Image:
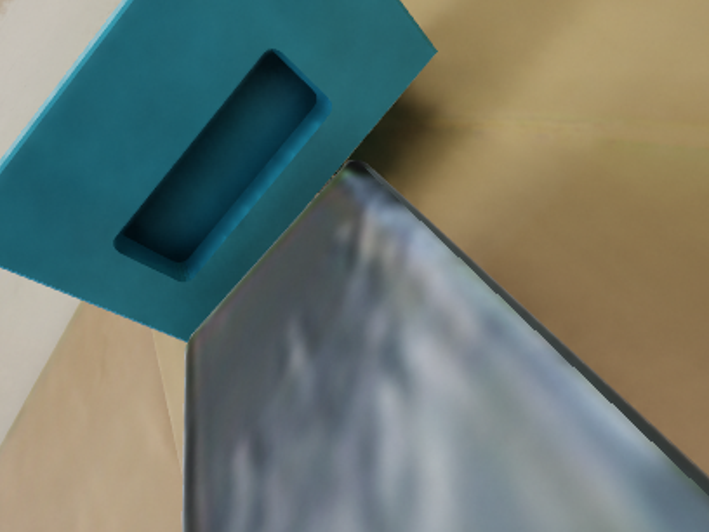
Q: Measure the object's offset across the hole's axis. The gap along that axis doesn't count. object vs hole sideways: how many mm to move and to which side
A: 9.3 mm, left
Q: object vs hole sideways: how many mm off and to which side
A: 9.3 mm, right
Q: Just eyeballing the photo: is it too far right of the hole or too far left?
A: It's too far right.
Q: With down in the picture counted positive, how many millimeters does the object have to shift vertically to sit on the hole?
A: -16.4 mm
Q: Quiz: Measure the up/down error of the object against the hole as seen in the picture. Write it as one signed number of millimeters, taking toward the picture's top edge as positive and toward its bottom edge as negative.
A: -16.4 mm
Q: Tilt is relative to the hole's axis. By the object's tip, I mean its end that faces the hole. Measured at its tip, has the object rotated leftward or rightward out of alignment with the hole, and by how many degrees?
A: Rightward, 8°
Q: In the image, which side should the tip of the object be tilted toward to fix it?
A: Left
